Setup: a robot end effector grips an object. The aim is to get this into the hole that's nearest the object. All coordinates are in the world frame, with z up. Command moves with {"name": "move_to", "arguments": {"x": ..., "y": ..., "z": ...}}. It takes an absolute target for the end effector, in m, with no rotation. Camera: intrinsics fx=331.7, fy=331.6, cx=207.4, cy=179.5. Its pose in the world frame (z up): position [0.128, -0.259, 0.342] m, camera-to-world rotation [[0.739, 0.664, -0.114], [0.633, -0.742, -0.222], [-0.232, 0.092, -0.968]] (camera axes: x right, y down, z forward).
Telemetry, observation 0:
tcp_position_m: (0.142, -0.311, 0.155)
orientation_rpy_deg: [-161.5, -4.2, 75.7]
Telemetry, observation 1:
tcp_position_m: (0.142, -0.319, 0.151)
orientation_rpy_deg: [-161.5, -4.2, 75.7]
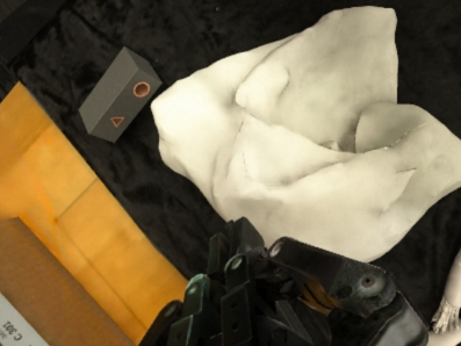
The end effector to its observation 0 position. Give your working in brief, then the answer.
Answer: Now at (0.142, -0.319, 0.151)
Move by (0.000, 0.008, 0.004)
x: 0.142 + 0.000 = 0.142
y: -0.319 + 0.008 = -0.311
z: 0.151 + 0.004 = 0.155
=> {"name": "move_to", "arguments": {"x": 0.142, "y": -0.311, "z": 0.155}}
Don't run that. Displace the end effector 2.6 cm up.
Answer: {"name": "move_to", "arguments": {"x": 0.142, "y": -0.319, "z": 0.177}}
